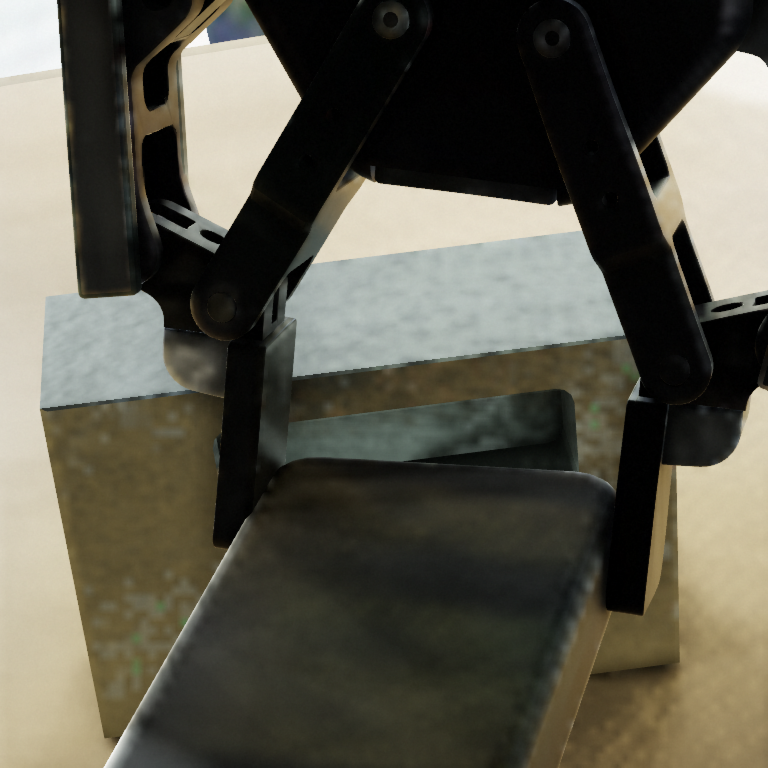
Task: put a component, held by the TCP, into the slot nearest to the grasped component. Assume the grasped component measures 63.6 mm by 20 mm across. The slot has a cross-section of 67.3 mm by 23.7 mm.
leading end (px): [455, 507]
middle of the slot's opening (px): [398, 462]
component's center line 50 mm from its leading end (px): [388, 659]
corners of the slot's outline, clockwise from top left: [210, 432], [575, 386], [580, 492], [226, 537]
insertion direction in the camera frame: [-0.10, -0.52, 0.85]
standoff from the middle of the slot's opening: 15 mm
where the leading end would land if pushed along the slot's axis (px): [445, 460]
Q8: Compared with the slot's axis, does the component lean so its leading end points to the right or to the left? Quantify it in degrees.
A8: right, 19°
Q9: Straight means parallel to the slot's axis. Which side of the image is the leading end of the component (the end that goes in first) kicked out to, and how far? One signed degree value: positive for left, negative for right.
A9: -19°
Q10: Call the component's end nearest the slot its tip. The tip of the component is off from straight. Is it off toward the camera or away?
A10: away
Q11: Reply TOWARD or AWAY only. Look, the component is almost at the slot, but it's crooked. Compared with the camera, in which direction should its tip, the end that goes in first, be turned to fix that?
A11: TOWARD
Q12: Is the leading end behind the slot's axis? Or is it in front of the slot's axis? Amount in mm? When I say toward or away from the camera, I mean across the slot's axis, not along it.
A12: behind, 2 mm
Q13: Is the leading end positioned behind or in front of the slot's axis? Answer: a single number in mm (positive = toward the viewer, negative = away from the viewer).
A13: -2
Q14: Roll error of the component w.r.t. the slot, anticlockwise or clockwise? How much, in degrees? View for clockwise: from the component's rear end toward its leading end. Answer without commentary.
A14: clockwise, 1°
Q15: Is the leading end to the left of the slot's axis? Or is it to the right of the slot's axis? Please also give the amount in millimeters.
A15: right, 8 mm
